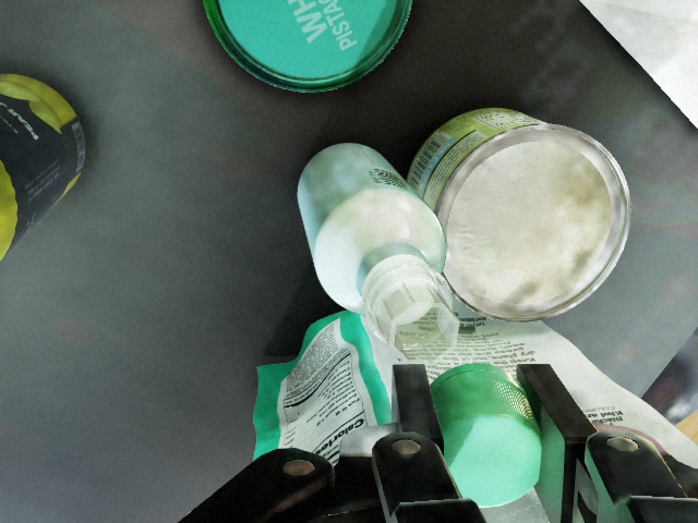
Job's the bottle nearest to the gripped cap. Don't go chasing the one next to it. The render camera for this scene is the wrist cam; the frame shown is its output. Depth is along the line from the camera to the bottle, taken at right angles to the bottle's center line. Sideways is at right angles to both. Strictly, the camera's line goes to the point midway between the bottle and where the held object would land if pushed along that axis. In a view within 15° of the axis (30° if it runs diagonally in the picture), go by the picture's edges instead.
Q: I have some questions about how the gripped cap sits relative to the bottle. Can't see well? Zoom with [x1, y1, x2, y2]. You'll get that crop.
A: [380, 293, 610, 523]
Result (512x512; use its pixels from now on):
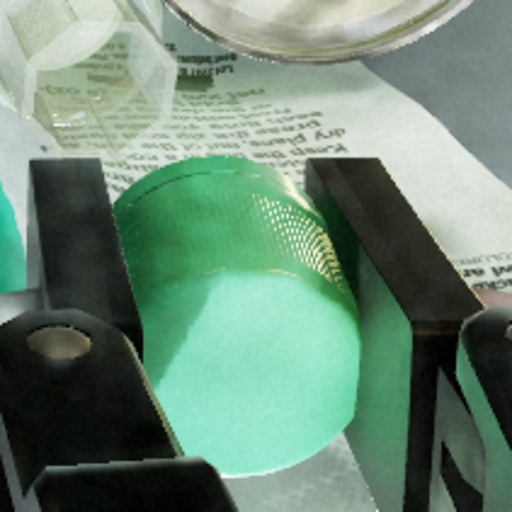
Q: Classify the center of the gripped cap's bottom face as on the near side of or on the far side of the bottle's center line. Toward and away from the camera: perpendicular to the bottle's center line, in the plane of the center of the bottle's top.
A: far side
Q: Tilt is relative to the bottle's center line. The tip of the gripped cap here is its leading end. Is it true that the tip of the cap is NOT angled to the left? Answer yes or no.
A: yes
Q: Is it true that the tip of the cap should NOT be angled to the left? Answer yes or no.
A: no
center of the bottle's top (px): (99, 92)
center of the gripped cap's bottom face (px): (209, 257)
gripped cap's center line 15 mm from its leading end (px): (233, 345)
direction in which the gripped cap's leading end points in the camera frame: [0.01, -0.37, 0.93]
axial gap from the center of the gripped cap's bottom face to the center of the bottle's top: 32.8 mm
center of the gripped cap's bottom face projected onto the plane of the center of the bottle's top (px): (130, 117)
